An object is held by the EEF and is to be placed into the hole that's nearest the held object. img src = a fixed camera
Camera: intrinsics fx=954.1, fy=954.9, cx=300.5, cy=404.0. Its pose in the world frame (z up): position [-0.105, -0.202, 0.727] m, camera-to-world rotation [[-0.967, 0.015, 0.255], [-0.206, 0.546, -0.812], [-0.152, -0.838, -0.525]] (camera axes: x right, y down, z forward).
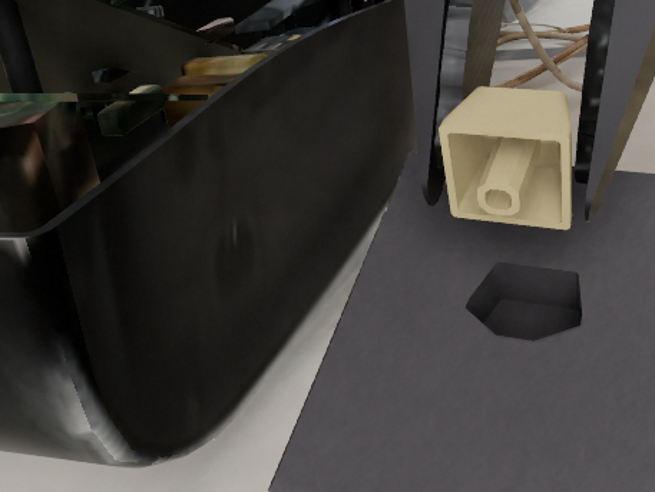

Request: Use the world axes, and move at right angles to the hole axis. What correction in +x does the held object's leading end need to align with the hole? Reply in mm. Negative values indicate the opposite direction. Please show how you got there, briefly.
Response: Move right ≈ 0.6 mm, along [-1.00, -0.06, 0.05]
Move away from the camera ≈ -0.8 mm, along [0.07, -0.90, 0.44]
x: 0.6 × -1.0 + -0.8 × 0.07 = -0.7 mm
Answer: -0.7
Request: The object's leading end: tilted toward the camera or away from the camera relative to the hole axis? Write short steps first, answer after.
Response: Leading end at x=513, y=211
10 mm back along its center line: x=510, y=157
If it were straight, that would be at x=509, y=160
The difference has a component of 3.1 px away from the camera
At about 5.41 px/mm, that's 3.1 / 5.41 = 0.6 mm
Its tail end leans asin(0.6 / 10) = 3° that way, so its leading end points toward the camera
Answer: toward
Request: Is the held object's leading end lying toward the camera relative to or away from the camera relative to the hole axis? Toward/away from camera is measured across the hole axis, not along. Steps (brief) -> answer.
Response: Leading end at x=513, y=211, hole at x=526, y=301
Gap along the axis ≈ 20.5 mm
Pushed straight in, it lands at x=521, y=298
Its miss has a component of 4.1 px away from the camera
Scale that way ≈ 5.01 px/mm
Offset = 4.1 / 5.01 = 0.8 mm
Answer: away
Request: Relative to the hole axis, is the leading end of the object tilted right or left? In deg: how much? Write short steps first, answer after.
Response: Leading end at x=513, y=211
10 mm back along its center line: x=510, y=157
If it were straight, that would be at x=509, y=160
The difference has a component of 1.3 px right
At about 7.67 px/mm, that's 1.3 / 7.67 = 0.2 mm
Its tail end leans asin(0.2 / 10) = 1° that way, so its leading end points left
Answer: left, 1°
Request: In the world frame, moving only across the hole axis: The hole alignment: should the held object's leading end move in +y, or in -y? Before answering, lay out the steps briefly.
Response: Move right ≈ 0.6 mm, along [-1.00, -0.06, 0.05]
Move away from the camera ≈ -0.8 mm, along [0.07, -0.90, 0.44]
y: 0.6 × -0.06 + -0.8 × -0.9 = 0.7 mm
Answer: +y
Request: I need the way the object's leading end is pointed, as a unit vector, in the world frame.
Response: [-0.01, -0.39, -0.92]
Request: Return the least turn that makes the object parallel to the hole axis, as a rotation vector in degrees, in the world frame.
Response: [-3, 1, 0]
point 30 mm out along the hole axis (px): x=514, y=167
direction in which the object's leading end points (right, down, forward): [0.23, 0.56, 0.80]
